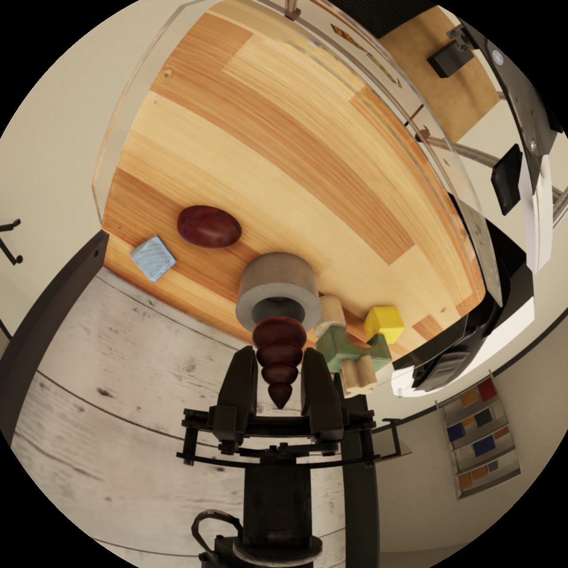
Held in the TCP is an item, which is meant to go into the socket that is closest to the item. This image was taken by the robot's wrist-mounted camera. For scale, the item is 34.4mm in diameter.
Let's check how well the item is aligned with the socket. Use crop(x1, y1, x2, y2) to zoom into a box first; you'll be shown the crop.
crop(190, 230, 430, 470)
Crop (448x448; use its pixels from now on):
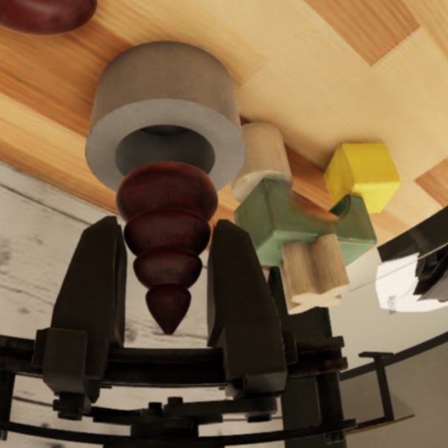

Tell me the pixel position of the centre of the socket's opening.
[164, 160]

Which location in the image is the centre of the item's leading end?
[166, 184]

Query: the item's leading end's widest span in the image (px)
87 px

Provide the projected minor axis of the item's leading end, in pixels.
48 px

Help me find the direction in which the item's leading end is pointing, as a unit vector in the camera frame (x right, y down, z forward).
[-0.02, -0.71, 0.70]

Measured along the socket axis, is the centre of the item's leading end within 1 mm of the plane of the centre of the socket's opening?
no

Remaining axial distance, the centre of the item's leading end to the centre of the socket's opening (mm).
17 mm

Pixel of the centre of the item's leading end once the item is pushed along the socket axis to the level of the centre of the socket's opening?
[166, 147]

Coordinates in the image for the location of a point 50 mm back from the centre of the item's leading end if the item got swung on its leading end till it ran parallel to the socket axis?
[166, 323]

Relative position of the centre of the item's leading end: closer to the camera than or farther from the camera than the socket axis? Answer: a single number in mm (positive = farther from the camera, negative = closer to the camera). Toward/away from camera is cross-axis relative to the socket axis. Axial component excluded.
-7

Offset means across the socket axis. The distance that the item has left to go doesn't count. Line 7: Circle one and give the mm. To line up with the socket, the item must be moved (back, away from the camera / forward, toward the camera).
Back, away from the camera, 7 mm

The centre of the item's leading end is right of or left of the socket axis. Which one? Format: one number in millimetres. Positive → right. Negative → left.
1

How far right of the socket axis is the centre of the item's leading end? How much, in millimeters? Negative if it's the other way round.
1

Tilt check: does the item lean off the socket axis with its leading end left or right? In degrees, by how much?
left, 1 degree

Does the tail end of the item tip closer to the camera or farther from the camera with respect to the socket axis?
farther

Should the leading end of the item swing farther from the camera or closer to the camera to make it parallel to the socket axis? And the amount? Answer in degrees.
farther, 4 degrees
